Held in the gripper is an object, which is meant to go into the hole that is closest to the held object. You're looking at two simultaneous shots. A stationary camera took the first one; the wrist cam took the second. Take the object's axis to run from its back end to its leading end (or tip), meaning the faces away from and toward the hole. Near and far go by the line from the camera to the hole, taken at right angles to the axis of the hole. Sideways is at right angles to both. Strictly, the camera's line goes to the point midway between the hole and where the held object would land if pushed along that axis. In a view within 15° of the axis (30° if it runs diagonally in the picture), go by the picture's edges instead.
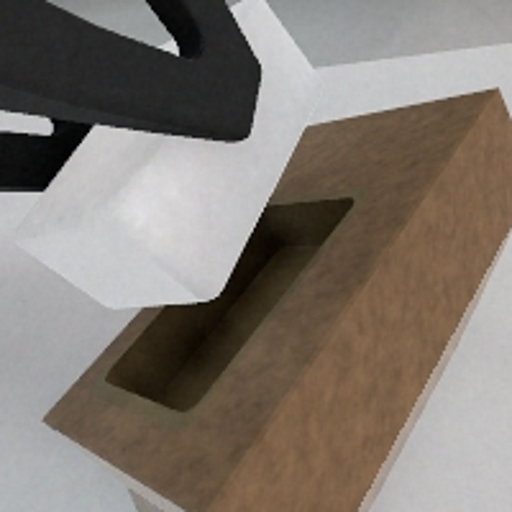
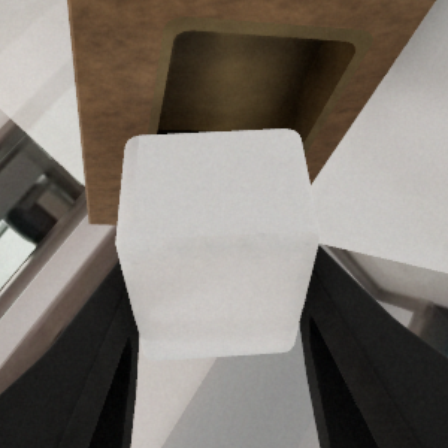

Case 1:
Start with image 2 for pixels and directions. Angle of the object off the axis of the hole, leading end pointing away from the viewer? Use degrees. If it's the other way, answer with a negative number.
+9

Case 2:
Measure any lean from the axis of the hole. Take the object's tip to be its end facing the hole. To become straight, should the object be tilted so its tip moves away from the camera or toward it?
It should be tilted so its tip moves toward the camera.

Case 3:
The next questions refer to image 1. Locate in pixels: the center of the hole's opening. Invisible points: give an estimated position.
[230, 287]

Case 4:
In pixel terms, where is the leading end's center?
[222, 195]

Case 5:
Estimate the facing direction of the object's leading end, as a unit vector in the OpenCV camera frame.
[0.54, 0.59, 0.59]

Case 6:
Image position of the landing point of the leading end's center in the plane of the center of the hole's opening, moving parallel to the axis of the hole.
[270, 258]

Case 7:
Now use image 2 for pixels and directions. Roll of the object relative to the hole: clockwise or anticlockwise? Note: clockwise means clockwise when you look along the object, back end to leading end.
anticlockwise

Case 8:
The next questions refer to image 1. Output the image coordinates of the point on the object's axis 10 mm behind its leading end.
[188, 160]

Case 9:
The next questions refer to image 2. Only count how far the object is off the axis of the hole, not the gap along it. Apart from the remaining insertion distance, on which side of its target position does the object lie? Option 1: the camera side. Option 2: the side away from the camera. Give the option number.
2

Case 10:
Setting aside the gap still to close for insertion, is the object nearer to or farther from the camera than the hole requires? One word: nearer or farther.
farther

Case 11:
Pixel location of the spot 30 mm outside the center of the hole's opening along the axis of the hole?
[248, 249]

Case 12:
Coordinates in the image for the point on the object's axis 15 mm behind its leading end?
[215, 272]

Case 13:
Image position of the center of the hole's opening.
[238, 119]

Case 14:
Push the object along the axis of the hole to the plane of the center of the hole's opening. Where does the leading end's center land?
[209, 138]

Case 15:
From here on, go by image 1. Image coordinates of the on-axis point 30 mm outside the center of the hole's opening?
[138, 177]

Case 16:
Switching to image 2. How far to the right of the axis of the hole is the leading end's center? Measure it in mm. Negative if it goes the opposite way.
-6.9

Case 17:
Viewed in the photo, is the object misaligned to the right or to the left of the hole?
Left

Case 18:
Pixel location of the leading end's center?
[212, 208]

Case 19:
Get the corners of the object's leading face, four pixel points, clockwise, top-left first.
[117, 132], [301, 123], [280, 261], [149, 268]

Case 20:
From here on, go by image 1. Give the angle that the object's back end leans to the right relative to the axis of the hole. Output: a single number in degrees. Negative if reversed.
-7

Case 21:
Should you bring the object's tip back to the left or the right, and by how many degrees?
The left, 7°

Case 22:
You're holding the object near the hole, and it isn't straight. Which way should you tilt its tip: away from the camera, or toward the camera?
toward
